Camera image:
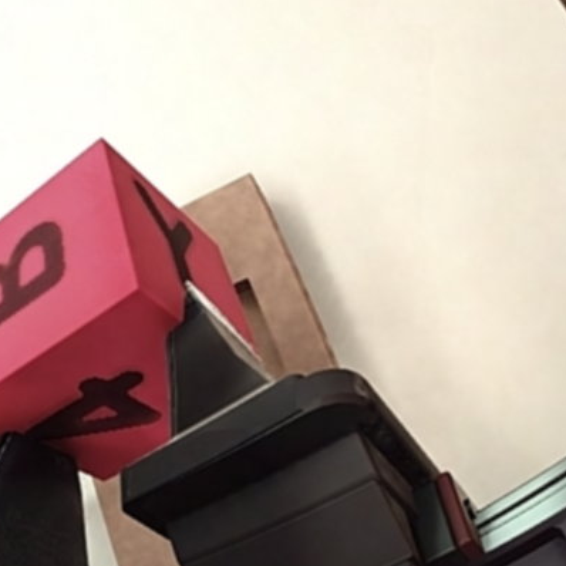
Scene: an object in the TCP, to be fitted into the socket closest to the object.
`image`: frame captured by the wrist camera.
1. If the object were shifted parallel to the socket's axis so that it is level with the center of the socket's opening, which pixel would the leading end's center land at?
[204, 378]

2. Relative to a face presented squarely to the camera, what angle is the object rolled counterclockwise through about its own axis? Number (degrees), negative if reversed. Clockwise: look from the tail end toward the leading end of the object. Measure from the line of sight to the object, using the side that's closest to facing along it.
-33

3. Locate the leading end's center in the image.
[164, 361]

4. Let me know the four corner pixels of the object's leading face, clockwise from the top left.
[83, 336], [219, 244], [272, 391], [104, 483]

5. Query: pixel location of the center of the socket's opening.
[197, 391]

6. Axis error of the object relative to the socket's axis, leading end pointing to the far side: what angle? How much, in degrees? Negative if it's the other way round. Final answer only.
-22

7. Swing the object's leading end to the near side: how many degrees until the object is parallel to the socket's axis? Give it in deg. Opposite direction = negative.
-22

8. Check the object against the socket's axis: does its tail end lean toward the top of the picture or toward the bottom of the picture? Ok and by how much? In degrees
up, 8°

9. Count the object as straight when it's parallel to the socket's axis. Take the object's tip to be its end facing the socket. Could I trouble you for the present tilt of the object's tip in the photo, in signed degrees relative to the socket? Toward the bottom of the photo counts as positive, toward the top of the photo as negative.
+8°

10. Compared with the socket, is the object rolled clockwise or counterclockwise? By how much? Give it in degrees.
counterclockwise, 4°

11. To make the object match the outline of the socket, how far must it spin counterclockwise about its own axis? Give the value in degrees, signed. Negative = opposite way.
-4

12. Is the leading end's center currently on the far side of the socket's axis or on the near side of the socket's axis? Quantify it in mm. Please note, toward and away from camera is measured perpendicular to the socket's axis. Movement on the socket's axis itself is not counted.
near side, 0.3 mm

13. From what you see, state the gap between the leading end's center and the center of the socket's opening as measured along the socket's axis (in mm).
35.4 mm

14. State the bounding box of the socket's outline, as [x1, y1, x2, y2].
[96, 277, 313, 503]

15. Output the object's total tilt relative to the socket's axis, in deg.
24°
